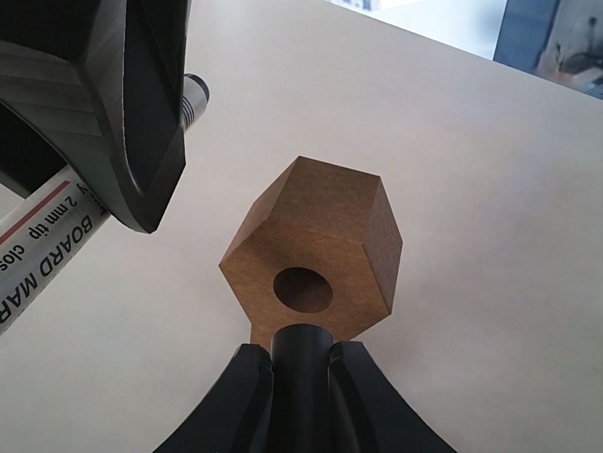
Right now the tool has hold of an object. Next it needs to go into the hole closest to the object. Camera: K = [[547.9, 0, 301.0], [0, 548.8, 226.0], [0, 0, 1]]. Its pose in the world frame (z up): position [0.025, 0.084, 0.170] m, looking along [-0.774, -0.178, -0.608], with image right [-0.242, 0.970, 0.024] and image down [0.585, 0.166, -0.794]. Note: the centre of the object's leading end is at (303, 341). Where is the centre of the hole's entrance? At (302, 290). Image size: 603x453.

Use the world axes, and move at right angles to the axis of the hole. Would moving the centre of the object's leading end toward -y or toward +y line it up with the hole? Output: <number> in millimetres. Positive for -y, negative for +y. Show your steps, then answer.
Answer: Move to the right ≈ -4.1 mm, along [0.00, 0.98, -0.20]
Move away from the viewer ≈ 7.3 mm, along [0.00, -0.20, -0.98]
y: -4.1 × 0.98 + 7.3 × -0.2 = -5.5 mm
Final answer: 5.5
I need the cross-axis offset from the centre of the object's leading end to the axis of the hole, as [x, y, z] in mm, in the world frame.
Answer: [0.0, -5.4, -6.4]
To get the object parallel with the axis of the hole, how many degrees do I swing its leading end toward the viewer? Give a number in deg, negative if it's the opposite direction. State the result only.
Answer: -5
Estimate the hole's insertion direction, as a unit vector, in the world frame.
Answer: [-1.00, 0.00, 0.00]
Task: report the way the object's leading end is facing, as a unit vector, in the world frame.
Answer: [-0.96, -0.23, 0.13]
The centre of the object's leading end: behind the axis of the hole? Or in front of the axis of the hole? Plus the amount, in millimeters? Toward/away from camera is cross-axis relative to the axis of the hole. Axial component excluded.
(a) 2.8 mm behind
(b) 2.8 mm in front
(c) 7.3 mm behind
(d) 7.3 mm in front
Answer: d
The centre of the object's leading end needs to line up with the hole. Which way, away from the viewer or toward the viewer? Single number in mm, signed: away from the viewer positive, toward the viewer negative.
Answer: 7.3
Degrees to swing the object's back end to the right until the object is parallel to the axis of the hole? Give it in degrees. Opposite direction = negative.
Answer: -15
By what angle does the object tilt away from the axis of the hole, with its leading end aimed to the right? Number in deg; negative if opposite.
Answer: -15
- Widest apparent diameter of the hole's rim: 62 px
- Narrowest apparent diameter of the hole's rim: 44 px
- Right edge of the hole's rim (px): (332, 301)
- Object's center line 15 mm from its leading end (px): (302, 402)
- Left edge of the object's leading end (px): (271, 337)
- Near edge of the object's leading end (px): (310, 323)
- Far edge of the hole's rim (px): (296, 311)
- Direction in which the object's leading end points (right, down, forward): [0.01, -0.70, 0.71]
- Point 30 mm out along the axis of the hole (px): (270, 380)
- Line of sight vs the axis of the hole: 45 degrees
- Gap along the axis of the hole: 22.3 mm
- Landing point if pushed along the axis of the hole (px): (323, 277)
